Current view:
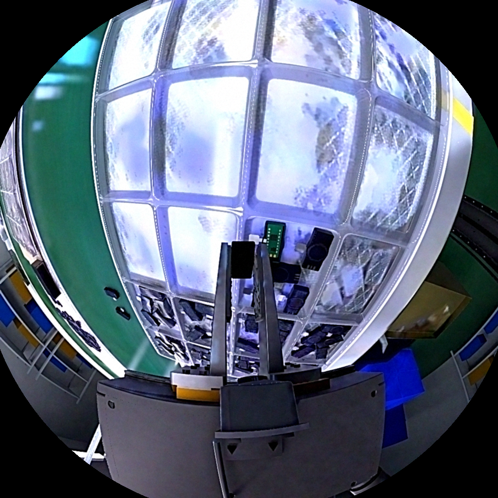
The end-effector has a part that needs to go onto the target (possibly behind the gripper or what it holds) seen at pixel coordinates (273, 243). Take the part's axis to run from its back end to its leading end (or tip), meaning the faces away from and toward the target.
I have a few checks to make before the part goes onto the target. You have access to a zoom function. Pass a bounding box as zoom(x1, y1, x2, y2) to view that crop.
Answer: zoom(170, 190, 290, 310)
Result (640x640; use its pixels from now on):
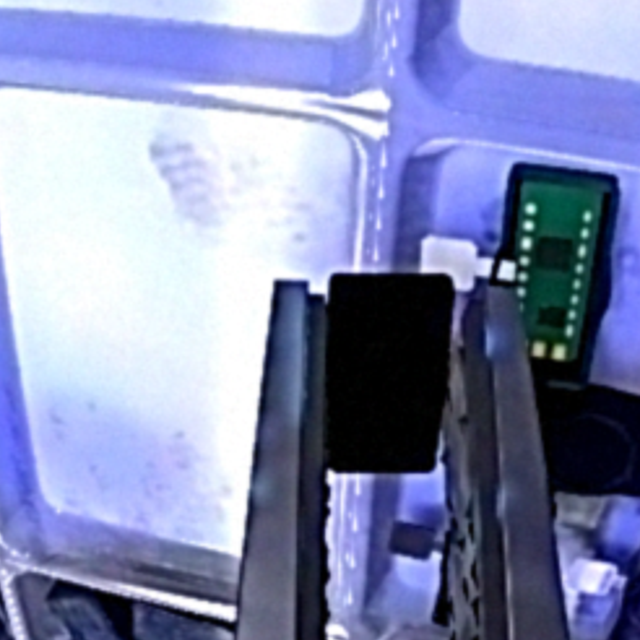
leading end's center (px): (385,375)
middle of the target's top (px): (550,287)
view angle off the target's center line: 29 degrees
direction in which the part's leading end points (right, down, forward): [-0.06, -0.63, 0.77]
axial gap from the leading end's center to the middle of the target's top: 17.1 mm
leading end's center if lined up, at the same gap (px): (543,354)
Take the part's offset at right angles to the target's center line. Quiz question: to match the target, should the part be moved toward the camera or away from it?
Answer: Toward it
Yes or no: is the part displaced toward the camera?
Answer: No
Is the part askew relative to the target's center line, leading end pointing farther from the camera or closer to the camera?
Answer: closer
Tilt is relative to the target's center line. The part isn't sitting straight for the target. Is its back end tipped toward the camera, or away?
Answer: Away
